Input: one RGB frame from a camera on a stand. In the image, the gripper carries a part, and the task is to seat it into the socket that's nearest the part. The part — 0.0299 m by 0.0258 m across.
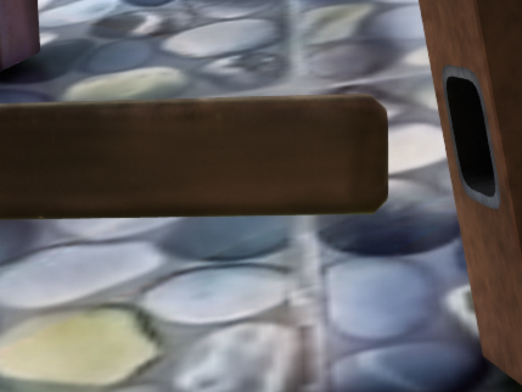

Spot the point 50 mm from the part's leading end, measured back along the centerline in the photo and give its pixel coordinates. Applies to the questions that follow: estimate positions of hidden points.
(152, 155)

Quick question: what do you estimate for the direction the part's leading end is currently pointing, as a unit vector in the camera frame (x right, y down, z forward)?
[0.99, -0.01, 0.14]

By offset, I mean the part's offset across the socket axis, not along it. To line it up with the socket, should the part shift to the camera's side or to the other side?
the other side

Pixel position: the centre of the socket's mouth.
(470, 135)

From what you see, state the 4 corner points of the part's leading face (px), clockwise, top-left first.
(372, 98), (389, 101), (389, 210), (373, 200)

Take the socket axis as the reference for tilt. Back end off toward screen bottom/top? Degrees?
Toward screen top, 11°

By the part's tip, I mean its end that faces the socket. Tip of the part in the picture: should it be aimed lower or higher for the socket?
higher

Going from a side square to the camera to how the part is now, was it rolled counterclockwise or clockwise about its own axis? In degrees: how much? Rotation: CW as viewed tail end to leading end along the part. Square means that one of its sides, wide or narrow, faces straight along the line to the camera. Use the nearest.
clockwise, 3 deg

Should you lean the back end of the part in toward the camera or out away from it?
toward

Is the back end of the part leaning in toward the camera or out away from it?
away

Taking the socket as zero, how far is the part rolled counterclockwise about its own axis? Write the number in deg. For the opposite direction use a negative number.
3

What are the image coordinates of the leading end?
(381, 152)

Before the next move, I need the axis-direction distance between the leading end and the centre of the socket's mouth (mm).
21.4 mm
